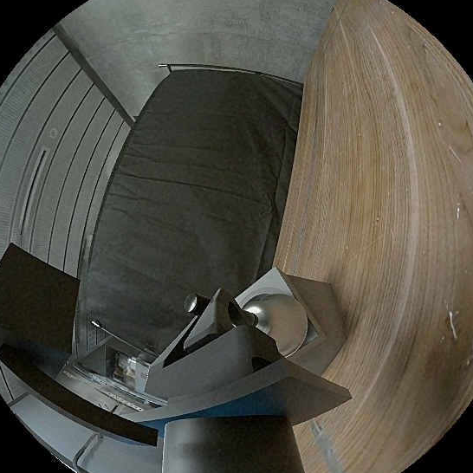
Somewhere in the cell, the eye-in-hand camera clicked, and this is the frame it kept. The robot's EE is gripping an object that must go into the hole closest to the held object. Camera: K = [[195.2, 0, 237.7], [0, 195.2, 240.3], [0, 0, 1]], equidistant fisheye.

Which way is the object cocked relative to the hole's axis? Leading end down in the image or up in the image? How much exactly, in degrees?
up, 2.3 degrees

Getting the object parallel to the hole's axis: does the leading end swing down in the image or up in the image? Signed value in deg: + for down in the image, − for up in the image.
+2.3

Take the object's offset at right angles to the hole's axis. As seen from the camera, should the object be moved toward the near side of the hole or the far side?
far

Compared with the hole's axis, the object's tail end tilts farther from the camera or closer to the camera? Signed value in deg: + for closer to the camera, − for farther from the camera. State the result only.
+5.1

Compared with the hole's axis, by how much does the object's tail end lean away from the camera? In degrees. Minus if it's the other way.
-5.1
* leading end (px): (274, 326)
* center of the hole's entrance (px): (260, 323)
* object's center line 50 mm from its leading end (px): (252, 321)
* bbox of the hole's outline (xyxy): [235, 293, 290, 354]
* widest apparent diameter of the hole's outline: 63 px
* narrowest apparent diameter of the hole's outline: 52 px
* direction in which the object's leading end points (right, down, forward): [0.57, 0.45, 0.69]
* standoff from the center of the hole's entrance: 6 mm
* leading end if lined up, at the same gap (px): (257, 322)
